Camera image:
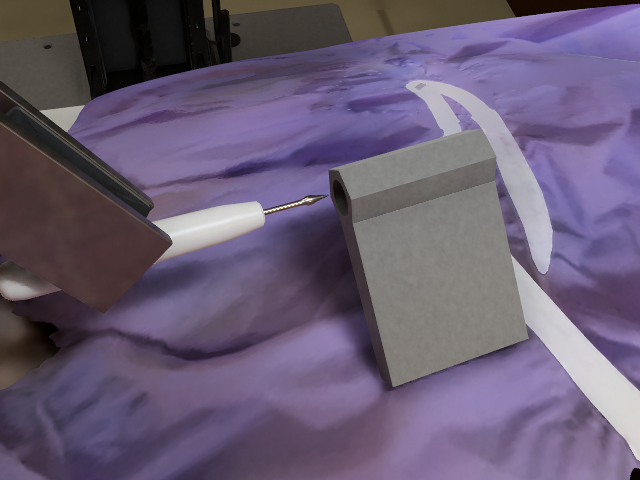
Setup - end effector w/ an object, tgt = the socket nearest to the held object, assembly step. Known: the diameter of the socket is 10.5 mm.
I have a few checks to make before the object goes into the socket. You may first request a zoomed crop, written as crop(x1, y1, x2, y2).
crop(210, 130, 380, 300)
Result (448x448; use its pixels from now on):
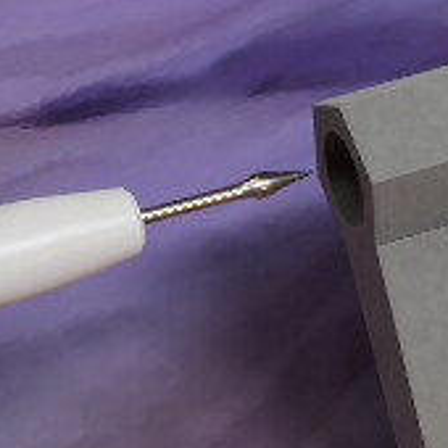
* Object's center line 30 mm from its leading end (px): (36, 246)
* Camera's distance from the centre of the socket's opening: 24.1 cm
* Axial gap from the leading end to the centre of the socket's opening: 3 mm
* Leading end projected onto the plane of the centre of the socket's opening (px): (339, 163)
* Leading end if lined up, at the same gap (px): (317, 187)
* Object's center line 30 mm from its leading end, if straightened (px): (37, 251)
